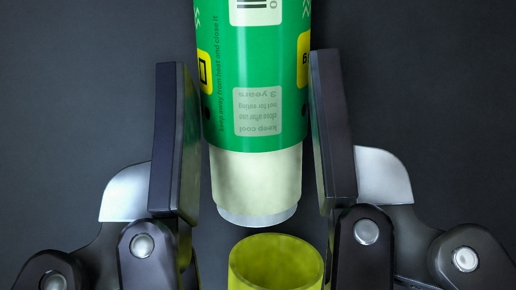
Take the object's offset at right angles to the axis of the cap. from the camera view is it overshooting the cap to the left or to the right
to the left
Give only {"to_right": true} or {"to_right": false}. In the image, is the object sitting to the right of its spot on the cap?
{"to_right": false}
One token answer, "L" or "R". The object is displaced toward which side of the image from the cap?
L
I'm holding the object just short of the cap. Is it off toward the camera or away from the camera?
It's off away from the camera.
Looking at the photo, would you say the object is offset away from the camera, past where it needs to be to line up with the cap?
Yes
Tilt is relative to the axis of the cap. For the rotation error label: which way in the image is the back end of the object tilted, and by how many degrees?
Left, 4.5°
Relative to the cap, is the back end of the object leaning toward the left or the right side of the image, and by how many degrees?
Toward the left side, 4.5 degrees
